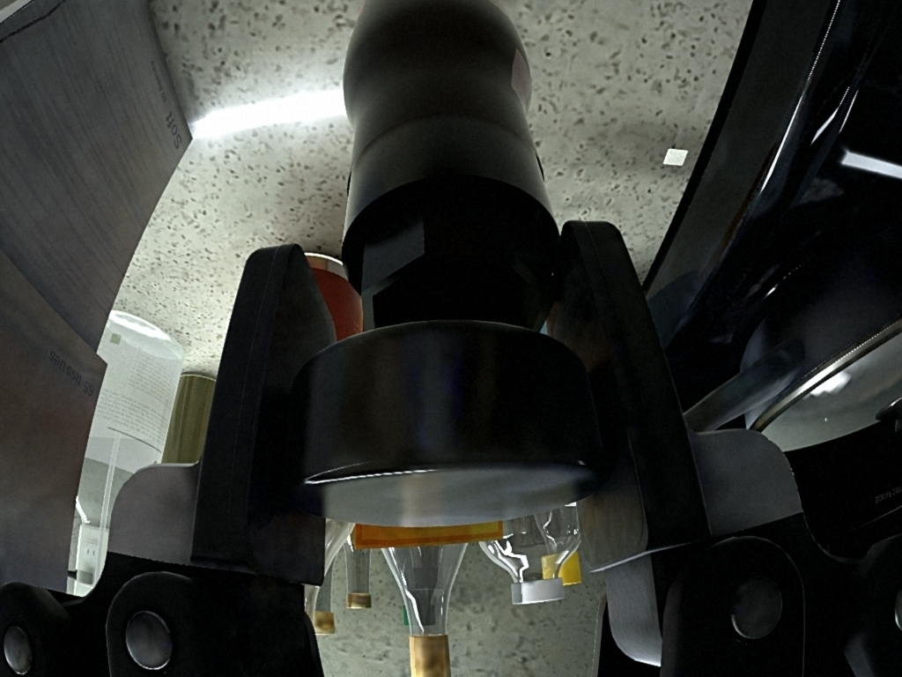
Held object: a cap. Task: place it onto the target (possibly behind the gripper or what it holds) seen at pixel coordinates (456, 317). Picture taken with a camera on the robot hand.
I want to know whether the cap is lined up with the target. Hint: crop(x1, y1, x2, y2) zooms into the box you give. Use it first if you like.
crop(100, 100, 660, 660)
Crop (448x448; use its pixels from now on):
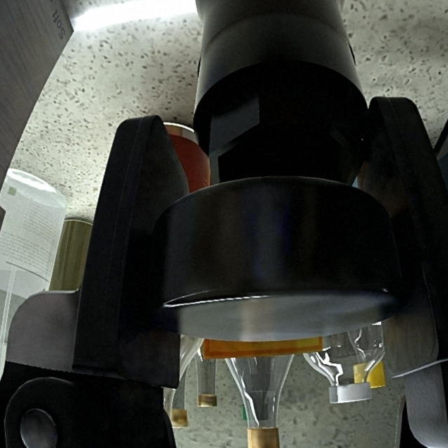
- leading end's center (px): [272, 236]
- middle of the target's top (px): [285, 174]
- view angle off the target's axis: 56°
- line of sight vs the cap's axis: 66°
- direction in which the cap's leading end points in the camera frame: [-0.06, -0.86, 0.51]
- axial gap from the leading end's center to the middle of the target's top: 14 mm
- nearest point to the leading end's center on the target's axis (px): [291, 248]
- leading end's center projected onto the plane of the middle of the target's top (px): [268, 158]

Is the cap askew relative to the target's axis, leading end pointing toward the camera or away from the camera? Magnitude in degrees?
toward, 1°

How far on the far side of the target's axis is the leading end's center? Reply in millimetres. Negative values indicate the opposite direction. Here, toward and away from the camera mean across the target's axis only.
-5

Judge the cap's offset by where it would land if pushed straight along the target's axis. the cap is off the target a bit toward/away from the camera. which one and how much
toward, 5 mm
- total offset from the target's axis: 5 mm
